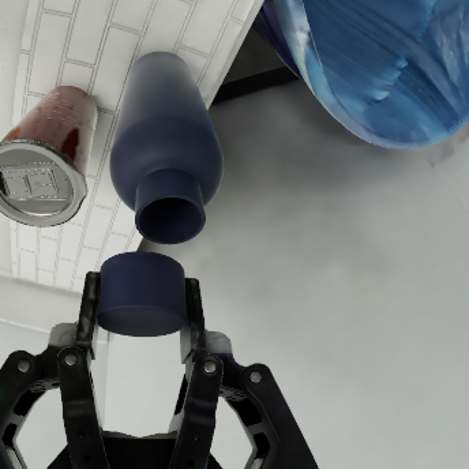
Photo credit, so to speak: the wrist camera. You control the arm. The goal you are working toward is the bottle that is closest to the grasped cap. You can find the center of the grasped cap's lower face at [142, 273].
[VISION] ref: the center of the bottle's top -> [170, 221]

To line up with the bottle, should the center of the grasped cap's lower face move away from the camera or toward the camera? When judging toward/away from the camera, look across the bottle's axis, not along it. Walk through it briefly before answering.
Leading end at [142, 273], bottle at [170, 221]
Gap along the axis ≈ 21.2 mm
Pushed straight on, it lands at [142, 241]
Its miss has a component of 19.2 px away from the camera
Scale that way ≈ 1.28 px/mm
Offset = 19.2 / 1.28 = 15.0 mm
Answer: toward
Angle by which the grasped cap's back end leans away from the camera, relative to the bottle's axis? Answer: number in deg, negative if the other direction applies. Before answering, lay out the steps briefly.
Leading end at [142, 273]
20 mm back along its center line: [140, 309]
If it were straight, that would be at [141, 308]
The difference has a component of 2.0 px away from the camera
At about 1.0 px/mm, that's 2.0 / 1.0 = 2.0 mm
Its back end leans asin(2.0 / 20) = 6° that way, so its leading end points toward the camera
Answer: 6
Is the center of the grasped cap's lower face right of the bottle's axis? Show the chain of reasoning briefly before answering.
Leading end at [142, 273], bottle at [170, 221]
Gap along the axis ≈ 21.2 mm
Pushed straight on, it lands at [142, 241]
Its miss has a component of 27.8 px left
Scale that way ≈ 1.89 px/mm
Offset = 27.8 / 1.89 = 14.7 mm
Answer: no
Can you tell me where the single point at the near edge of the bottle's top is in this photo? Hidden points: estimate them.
[171, 194]
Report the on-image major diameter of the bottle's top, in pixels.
72
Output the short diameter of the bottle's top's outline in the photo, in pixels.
50
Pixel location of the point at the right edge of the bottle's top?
[206, 220]
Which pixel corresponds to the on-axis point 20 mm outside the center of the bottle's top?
[172, 252]
